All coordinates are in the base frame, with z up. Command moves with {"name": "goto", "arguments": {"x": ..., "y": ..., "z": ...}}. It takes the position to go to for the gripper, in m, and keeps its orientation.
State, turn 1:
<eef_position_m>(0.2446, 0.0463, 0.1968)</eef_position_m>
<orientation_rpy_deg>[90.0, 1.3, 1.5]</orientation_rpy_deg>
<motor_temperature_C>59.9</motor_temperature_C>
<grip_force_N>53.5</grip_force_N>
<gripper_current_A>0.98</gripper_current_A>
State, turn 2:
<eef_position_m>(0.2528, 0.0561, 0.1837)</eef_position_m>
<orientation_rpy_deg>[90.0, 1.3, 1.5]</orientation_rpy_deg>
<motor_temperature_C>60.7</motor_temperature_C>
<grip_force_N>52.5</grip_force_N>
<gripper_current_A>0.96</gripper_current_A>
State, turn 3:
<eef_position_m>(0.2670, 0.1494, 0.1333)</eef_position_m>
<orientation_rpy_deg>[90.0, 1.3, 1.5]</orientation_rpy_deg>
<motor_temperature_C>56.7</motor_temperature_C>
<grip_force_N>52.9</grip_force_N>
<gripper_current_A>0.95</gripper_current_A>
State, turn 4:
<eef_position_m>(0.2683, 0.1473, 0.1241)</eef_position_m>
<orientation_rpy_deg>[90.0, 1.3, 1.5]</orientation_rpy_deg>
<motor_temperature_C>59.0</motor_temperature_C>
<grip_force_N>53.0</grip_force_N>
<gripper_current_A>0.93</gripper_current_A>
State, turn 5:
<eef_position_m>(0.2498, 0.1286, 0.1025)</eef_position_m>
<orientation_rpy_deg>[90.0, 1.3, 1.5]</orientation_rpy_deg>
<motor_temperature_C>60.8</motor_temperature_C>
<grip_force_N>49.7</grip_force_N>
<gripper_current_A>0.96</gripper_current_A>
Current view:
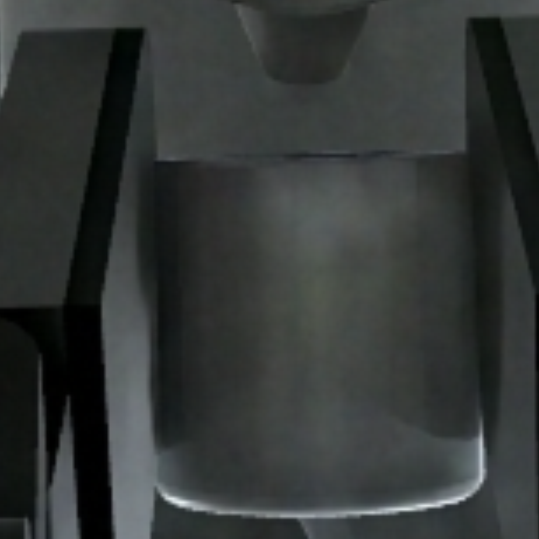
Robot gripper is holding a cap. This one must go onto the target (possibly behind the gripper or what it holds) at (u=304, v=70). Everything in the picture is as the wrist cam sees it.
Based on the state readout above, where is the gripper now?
(0.2498, 0.1286, 0.1025)
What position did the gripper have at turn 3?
(0.2670, 0.1494, 0.1333)
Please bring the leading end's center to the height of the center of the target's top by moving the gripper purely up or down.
{"name": "goto", "arguments": {"x": 0.2498, "y": 0.1286, "z": 0.0975}}
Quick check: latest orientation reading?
[90.0, 1.3, 1.5]
